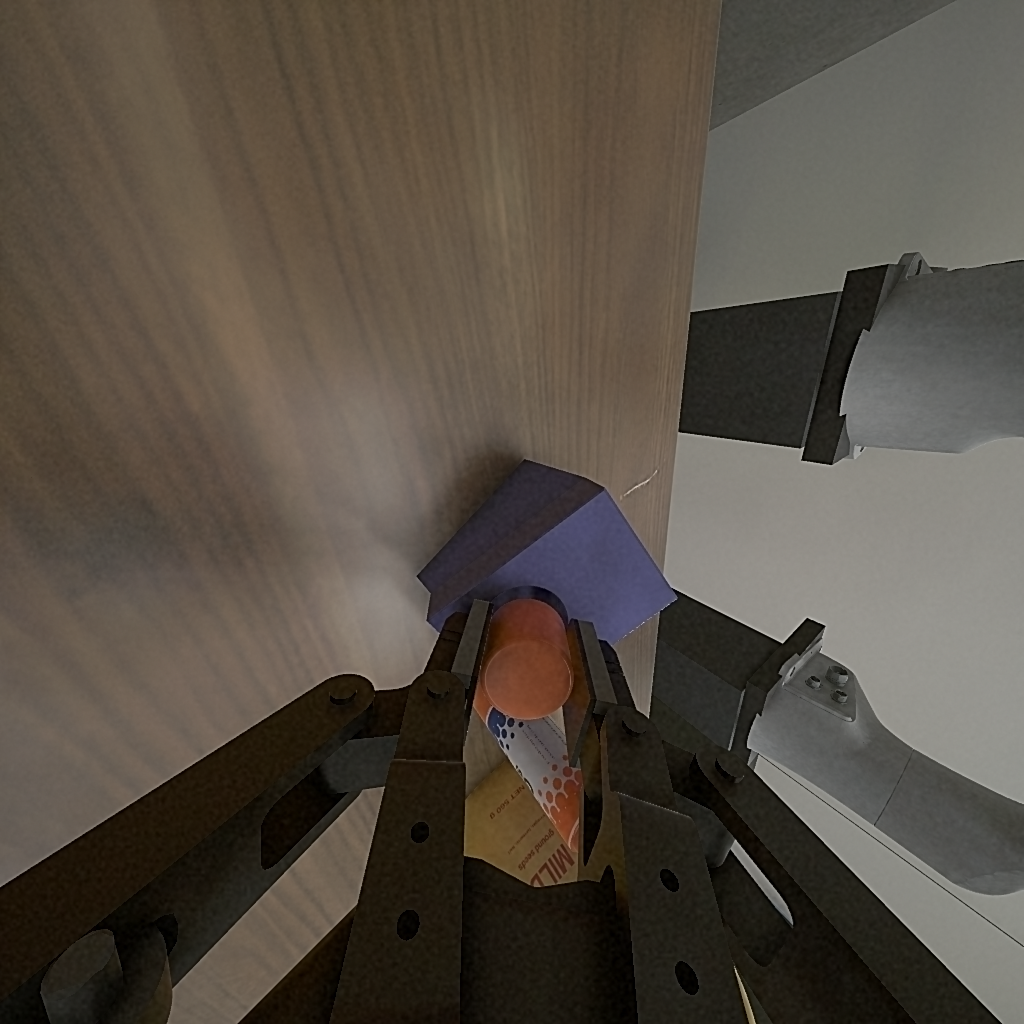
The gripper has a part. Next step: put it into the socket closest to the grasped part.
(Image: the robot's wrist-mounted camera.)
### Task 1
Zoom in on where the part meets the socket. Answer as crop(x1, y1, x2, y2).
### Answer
crop(420, 500, 620, 700)
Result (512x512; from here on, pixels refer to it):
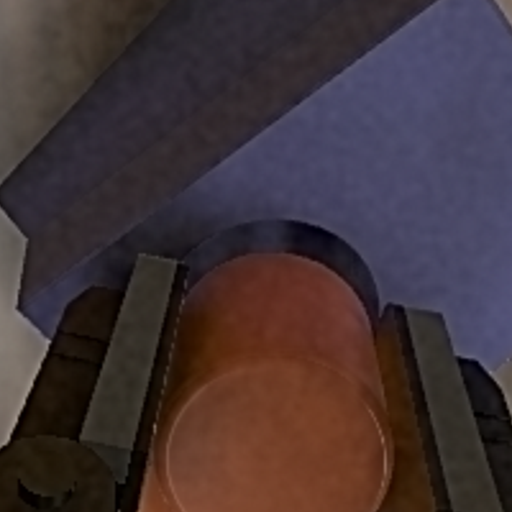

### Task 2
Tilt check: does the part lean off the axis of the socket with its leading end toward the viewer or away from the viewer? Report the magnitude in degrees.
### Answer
Away, 6.0°

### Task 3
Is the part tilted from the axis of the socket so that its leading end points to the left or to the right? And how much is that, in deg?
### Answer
Right, 8.8°

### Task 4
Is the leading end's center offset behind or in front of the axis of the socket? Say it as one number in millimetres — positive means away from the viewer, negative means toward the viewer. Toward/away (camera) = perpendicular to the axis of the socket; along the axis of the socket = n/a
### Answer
0

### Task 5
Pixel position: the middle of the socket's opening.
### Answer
[267, 324]

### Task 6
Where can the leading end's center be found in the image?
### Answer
[271, 344]

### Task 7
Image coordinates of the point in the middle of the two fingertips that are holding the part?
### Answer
[274, 372]

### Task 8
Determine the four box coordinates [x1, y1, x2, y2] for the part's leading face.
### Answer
[172, 251, 372, 433]

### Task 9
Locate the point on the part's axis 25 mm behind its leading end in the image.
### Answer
[272, 466]

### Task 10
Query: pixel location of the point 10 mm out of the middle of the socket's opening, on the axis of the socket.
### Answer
[281, 367]

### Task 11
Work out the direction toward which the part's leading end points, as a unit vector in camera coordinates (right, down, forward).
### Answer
[0.04, -0.20, 0.98]

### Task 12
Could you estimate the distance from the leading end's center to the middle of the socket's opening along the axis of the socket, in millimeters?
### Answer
4 mm

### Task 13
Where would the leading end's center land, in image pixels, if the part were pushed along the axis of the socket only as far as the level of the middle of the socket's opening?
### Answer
[266, 327]
